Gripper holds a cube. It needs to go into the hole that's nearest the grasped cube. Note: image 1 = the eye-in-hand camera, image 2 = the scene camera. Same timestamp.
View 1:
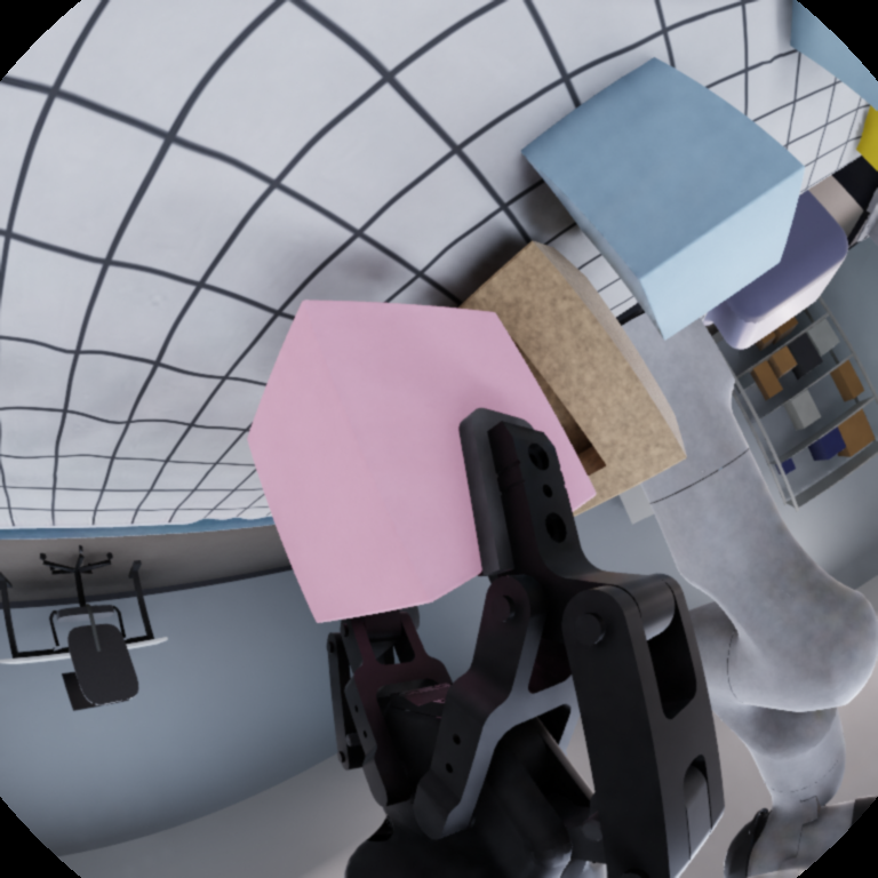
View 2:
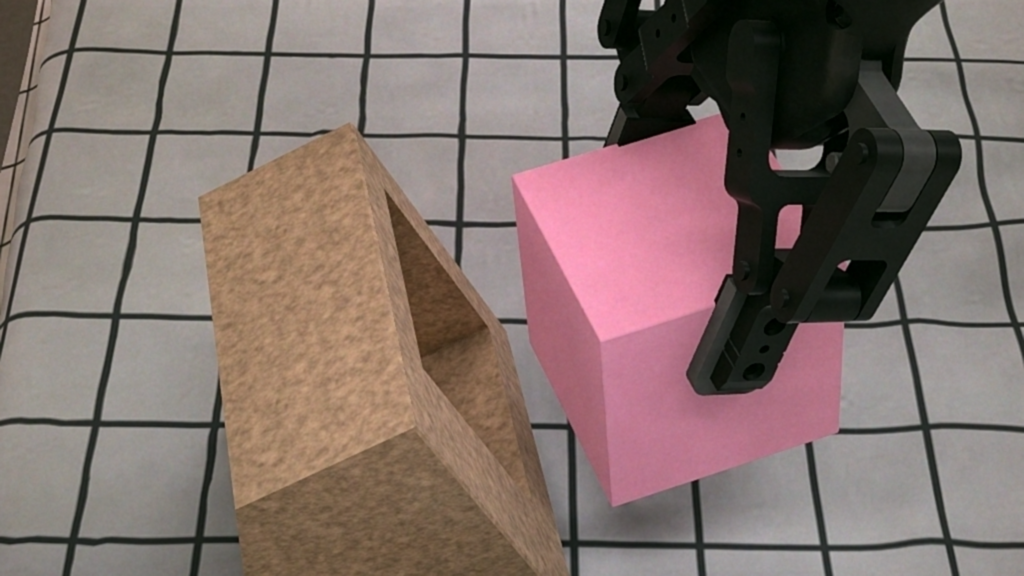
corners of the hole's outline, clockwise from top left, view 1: (399, 419), (506, 329), (606, 465), (486, 527)
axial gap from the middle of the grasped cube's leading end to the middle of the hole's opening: 27.5 mm
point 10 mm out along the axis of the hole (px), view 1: (489, 450)
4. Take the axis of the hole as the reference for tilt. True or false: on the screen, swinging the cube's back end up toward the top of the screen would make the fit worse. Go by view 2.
False
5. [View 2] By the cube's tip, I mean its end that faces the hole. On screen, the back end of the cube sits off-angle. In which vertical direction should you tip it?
Up
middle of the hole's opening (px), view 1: (496, 441)
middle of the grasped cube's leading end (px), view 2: (561, 341)
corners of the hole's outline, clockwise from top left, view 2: (383, 187), (488, 327), (533, 504), (422, 368)
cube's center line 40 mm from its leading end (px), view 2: (692, 300)
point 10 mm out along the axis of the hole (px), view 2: (489, 331)
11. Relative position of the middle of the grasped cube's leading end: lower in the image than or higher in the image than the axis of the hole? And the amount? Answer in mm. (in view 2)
lower, 11.1 mm
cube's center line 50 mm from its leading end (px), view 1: (366, 476)
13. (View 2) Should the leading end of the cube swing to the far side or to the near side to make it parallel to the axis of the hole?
far side
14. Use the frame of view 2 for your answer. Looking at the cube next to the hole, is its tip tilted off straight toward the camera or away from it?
Its tip is tilted off toward the camera.
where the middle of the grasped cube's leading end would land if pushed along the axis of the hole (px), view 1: (500, 418)
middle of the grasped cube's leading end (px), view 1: (478, 445)
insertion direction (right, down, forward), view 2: [-0.89, 0.42, 0.18]
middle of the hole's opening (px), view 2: (458, 346)
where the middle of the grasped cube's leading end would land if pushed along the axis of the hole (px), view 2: (474, 381)
